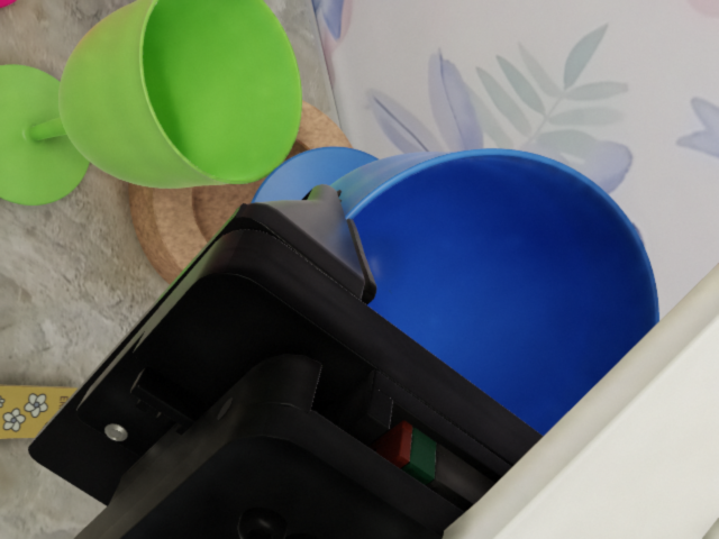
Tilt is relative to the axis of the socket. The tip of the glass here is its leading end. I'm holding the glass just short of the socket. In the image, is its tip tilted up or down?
Up

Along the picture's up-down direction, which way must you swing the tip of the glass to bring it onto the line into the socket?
Downward

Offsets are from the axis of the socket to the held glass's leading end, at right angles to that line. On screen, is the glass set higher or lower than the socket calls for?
lower

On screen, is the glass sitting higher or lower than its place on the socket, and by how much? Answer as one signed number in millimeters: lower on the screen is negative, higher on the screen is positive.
-11.0 mm

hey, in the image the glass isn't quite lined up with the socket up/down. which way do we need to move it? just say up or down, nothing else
up

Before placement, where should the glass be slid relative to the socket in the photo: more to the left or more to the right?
It should be slid more to the left.
